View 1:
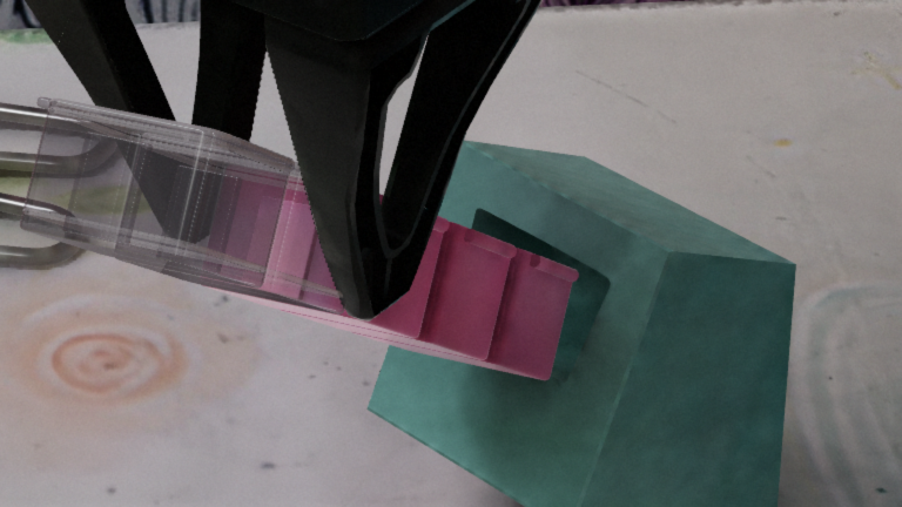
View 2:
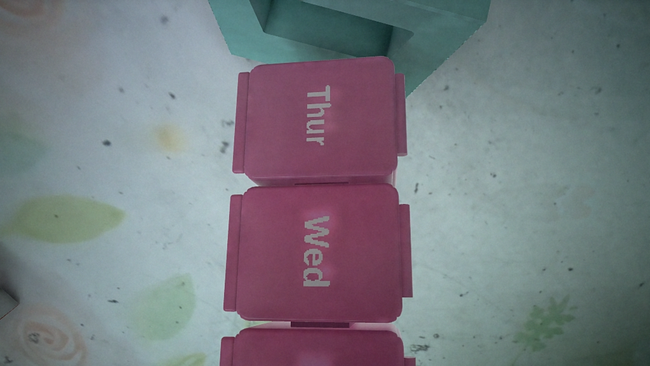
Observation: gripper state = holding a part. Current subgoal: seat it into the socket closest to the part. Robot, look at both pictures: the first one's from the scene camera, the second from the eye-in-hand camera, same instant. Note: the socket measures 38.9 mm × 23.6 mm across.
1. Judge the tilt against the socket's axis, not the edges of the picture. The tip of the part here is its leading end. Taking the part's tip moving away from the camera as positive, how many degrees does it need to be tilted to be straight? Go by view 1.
-15°
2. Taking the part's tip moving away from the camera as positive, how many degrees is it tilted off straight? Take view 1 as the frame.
15°
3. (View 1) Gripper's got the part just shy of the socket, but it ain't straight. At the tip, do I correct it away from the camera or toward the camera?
Toward
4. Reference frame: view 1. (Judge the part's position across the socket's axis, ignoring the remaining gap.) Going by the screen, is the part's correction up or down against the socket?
The correction is up on the screen.
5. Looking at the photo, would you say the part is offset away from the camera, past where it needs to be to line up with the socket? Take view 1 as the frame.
No
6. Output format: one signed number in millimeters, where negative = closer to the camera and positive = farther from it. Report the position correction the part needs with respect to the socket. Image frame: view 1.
1.9
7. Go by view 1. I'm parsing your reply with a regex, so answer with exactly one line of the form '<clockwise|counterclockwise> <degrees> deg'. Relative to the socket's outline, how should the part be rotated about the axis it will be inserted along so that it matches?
clockwise 14 deg
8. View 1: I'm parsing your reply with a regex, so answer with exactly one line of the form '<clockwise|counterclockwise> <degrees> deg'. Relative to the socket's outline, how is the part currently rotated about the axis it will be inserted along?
counterclockwise 14 deg
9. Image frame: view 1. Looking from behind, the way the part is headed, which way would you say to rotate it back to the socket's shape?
Clockwise.
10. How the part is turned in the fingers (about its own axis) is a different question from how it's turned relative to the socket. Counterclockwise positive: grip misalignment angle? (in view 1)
+9°
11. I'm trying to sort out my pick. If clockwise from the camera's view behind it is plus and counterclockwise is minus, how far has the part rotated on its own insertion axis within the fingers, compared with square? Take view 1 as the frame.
-9°
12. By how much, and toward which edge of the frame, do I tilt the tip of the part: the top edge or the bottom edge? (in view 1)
7° toward the top edge
